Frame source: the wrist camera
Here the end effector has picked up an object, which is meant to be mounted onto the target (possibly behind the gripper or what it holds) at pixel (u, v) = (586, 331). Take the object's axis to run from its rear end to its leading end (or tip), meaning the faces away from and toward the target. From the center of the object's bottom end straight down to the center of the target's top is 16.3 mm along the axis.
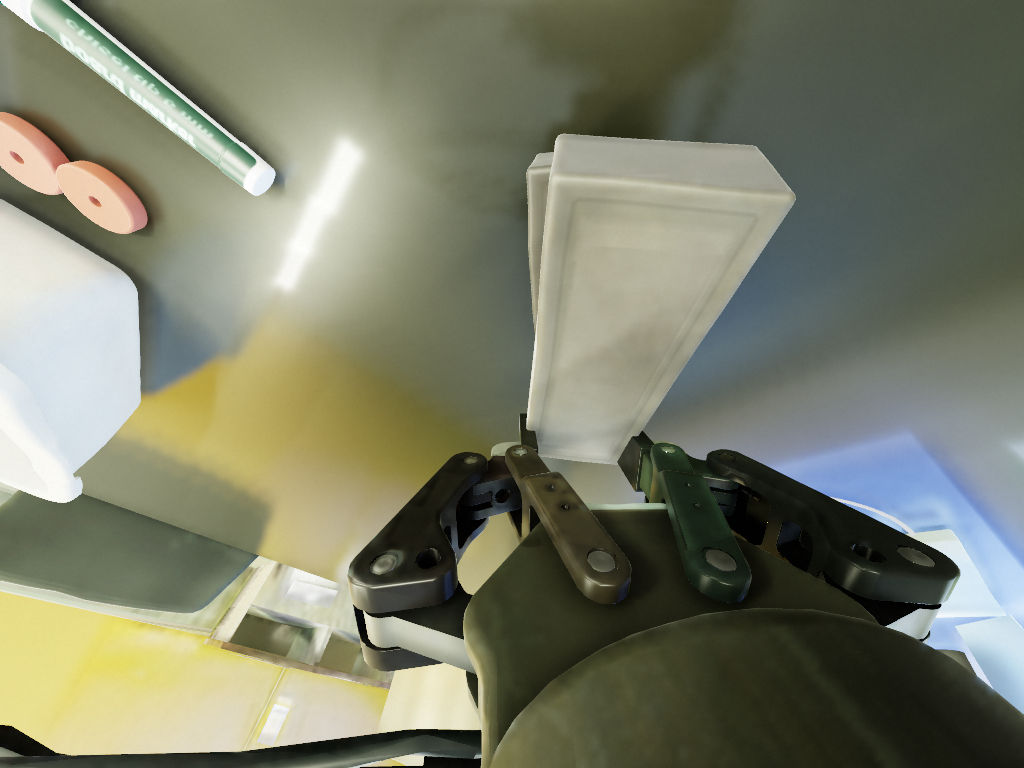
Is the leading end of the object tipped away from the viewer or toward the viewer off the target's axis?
toward

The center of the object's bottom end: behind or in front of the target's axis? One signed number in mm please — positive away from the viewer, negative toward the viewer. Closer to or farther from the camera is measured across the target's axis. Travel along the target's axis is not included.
-11

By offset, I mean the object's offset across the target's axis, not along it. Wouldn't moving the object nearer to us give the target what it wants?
No

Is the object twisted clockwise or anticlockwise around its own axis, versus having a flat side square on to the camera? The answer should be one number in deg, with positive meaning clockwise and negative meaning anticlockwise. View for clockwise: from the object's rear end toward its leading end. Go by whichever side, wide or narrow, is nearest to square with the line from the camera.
15

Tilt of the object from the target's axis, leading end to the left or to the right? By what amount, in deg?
1 deg left

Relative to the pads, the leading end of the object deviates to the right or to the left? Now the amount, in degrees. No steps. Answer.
7 deg right

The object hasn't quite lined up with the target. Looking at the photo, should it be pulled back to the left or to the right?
It should be pulled back to the left.

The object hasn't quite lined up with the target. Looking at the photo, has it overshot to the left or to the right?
It has overshot to the right.

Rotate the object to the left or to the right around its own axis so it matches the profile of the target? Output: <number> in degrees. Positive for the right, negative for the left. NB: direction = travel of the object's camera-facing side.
-8
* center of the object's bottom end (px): (596, 331)
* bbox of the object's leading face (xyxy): [527, 131, 759, 421]
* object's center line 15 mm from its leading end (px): (598, 360)
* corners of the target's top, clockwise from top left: (521, 168), (680, 155), (624, 425), (539, 420)
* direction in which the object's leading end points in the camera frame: [0.11, -0.79, 0.60]
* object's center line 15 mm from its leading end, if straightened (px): (597, 356)
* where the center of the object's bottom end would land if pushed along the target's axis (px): (595, 309)
